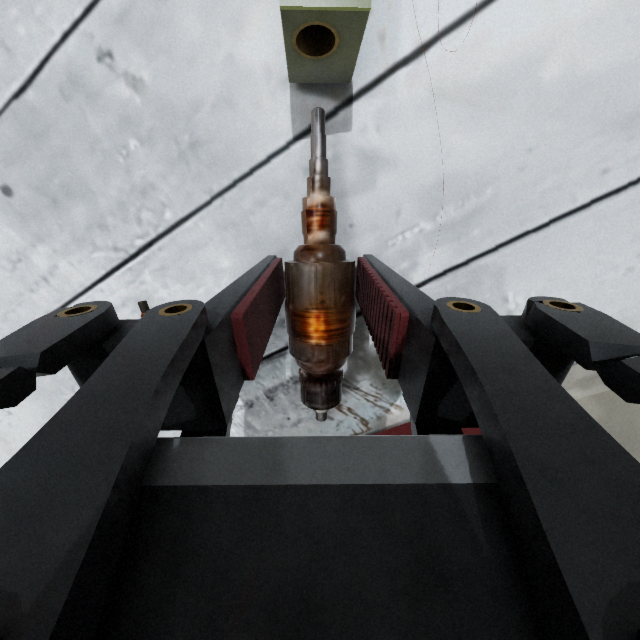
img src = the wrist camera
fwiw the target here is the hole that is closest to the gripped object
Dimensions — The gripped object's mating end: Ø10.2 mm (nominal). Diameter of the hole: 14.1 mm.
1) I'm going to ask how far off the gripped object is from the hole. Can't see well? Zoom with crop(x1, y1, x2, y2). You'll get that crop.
crop(200, 0, 420, 220)
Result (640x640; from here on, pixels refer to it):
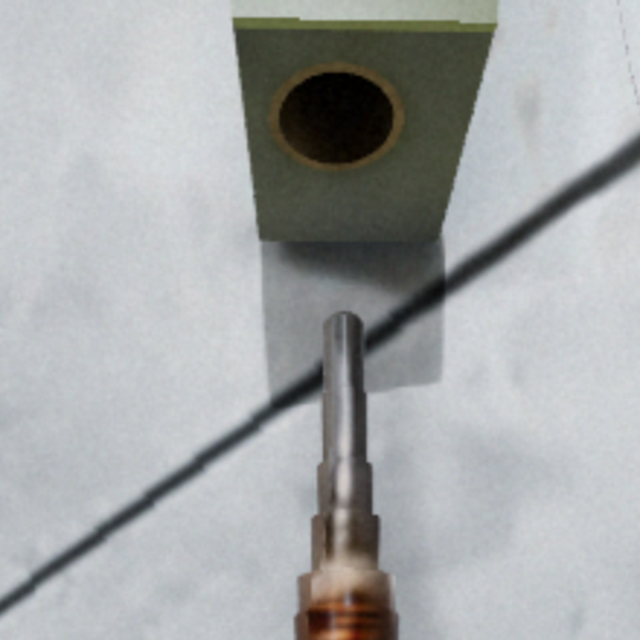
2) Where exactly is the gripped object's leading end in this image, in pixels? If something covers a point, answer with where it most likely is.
(343, 320)
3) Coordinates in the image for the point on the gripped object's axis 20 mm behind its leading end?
(345, 484)
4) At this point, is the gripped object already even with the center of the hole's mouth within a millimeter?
No
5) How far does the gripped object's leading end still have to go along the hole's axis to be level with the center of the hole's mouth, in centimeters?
1.70 cm
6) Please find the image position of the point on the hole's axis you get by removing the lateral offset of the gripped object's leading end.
(339, 293)
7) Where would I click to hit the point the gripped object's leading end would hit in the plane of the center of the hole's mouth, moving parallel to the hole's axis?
(340, 162)
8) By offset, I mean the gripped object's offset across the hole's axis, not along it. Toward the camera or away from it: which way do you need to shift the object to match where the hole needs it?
Toward
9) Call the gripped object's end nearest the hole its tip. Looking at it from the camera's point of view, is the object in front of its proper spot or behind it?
behind
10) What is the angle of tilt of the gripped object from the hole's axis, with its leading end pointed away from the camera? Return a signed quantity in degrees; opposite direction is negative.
1
